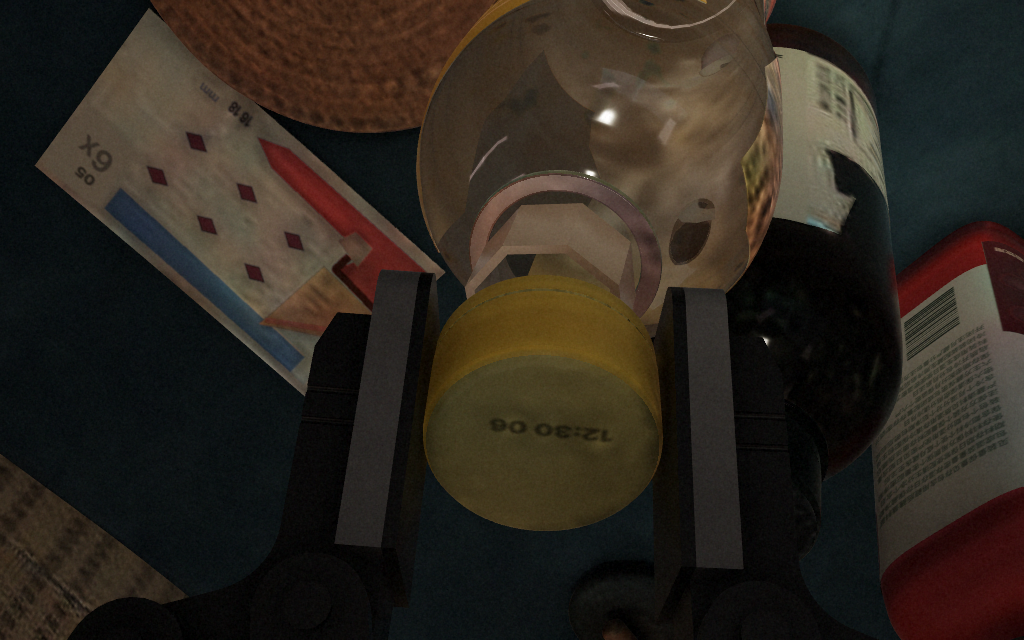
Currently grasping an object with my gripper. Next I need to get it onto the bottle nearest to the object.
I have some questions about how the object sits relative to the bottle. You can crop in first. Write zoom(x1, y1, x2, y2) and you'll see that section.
zoom(370, 90, 800, 520)
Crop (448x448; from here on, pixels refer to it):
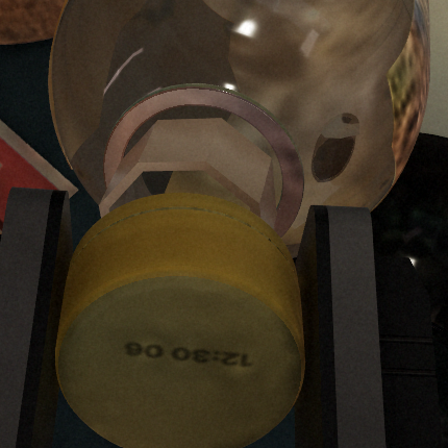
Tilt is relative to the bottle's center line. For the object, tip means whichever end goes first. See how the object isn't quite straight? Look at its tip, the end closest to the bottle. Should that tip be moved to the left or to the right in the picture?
Right
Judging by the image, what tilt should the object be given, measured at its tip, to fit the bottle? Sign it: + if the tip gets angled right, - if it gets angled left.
10°
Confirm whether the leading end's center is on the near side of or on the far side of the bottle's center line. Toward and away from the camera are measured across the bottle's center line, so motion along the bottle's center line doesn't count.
near side
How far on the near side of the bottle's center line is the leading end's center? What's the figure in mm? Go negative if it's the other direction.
+3
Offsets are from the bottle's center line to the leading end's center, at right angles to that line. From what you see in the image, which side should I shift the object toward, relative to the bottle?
The left
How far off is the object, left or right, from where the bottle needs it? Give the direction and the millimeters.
2 mm right
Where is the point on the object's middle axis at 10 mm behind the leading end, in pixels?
(180, 336)
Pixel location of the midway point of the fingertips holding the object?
(184, 277)
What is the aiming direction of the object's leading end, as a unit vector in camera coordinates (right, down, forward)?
[0.05, -0.57, 0.82]
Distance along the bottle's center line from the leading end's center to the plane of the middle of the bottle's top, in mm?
15 mm
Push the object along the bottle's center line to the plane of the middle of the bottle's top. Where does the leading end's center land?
(202, 225)
